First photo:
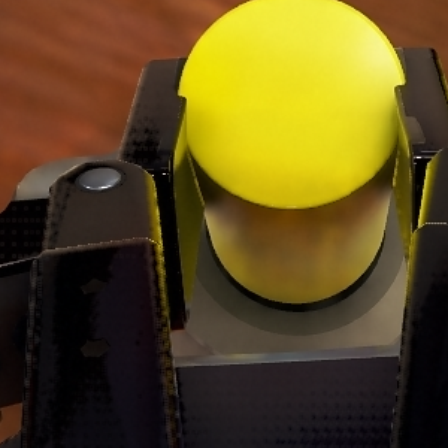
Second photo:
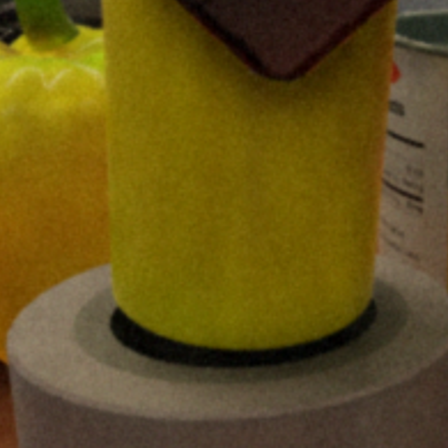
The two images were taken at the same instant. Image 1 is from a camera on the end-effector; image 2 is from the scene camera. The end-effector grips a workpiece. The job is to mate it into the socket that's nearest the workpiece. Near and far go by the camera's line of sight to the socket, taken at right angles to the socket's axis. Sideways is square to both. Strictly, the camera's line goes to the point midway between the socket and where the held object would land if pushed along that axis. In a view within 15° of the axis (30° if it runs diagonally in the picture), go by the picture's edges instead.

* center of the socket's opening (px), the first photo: [295, 221]
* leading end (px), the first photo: [297, 214]
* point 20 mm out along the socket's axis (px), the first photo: [309, 178]
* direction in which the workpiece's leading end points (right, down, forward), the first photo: [0.00, 0.46, 0.89]
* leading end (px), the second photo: [247, 285]
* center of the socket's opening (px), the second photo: [248, 311]
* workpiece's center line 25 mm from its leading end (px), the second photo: [252, 89]
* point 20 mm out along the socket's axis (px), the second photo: [242, 153]
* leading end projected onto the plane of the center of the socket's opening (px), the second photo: [248, 312]
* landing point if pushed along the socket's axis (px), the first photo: [294, 221]

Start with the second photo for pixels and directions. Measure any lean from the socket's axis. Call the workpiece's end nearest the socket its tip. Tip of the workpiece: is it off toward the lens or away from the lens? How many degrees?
Away from the lens, 7.6°

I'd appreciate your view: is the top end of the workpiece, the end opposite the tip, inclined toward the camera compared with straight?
Yes

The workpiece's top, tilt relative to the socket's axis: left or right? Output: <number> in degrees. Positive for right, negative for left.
3.1

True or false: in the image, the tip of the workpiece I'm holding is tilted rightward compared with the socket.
False

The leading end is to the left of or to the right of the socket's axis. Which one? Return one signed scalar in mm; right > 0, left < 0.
0

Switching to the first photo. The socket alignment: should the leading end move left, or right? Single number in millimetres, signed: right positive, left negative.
0
